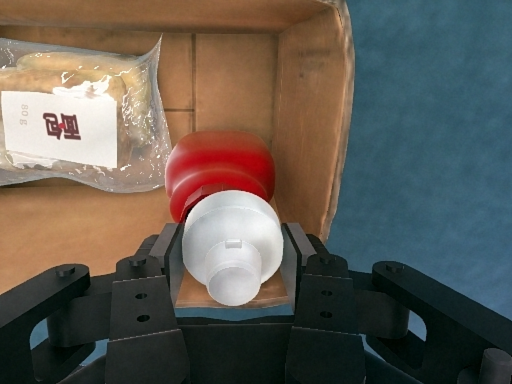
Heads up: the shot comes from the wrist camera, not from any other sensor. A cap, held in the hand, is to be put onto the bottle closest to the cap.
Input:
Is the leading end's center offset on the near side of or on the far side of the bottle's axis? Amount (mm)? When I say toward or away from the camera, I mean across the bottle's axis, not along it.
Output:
near side, 0.6 mm
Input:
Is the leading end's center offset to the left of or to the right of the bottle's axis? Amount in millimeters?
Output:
right, 6.2 mm
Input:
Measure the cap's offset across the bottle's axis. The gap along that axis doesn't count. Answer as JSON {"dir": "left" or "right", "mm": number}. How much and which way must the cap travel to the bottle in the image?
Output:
{"dir": "left", "mm": 6.2}
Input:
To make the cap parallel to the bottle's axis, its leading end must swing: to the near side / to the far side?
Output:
far side
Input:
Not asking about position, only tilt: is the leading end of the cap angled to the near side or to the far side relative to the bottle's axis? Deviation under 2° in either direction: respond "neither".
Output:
near side
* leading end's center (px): (232, 232)
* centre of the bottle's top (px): (218, 229)
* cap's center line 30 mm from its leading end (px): (233, 276)
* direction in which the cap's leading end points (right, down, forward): [-0.06, -0.45, 0.89]
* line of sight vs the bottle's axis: 25°
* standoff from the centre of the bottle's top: 4.1 mm
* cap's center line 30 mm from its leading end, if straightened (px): (234, 268)
